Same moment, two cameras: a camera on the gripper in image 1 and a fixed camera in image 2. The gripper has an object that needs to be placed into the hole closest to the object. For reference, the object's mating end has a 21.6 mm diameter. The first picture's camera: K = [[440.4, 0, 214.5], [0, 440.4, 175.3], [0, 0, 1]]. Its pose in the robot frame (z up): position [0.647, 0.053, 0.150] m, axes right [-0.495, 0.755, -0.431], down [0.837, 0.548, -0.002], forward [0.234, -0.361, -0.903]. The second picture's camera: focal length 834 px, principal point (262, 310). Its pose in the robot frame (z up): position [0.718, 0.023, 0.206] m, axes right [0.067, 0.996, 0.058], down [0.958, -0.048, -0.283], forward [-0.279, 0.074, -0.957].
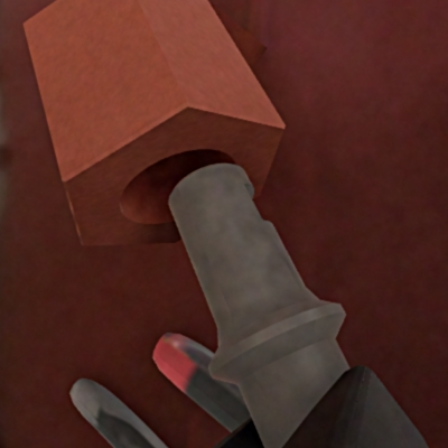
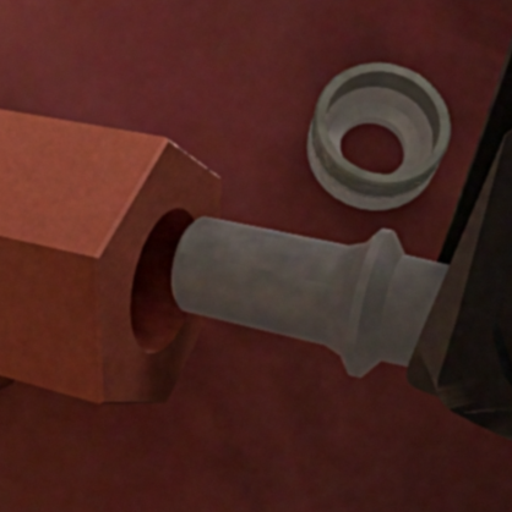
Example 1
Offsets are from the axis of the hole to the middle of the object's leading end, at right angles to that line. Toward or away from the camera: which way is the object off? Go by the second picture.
Away from the camera

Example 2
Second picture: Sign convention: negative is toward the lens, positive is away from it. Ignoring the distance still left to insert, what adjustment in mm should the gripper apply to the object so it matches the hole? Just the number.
-3.3

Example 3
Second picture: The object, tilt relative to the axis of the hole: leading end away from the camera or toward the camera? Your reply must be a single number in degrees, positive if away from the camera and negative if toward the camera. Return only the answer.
-1

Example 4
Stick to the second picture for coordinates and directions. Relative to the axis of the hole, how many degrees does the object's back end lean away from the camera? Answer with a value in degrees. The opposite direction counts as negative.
+1

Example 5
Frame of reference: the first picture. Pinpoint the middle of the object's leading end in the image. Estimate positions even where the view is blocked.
(206, 186)

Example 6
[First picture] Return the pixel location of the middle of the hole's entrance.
(180, 189)

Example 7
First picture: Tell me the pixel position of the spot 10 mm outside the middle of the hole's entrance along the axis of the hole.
(197, 231)

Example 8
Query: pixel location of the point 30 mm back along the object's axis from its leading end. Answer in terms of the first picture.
(272, 331)

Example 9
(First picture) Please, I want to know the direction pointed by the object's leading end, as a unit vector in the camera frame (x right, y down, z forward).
[-0.38, -0.79, 0.49]

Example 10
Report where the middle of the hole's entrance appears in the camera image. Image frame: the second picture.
(167, 281)

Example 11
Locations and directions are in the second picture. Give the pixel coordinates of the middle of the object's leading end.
(190, 263)

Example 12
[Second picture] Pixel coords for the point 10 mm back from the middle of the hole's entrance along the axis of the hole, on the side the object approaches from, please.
(222, 293)

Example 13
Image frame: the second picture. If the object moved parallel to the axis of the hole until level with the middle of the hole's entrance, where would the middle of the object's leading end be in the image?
(180, 260)

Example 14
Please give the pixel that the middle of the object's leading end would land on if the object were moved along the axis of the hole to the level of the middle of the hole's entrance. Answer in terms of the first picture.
(202, 178)

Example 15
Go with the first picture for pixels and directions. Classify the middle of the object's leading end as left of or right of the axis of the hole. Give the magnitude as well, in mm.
Right, 5.0 mm

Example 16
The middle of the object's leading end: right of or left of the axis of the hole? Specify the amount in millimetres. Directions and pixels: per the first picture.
Right, 5.0 mm
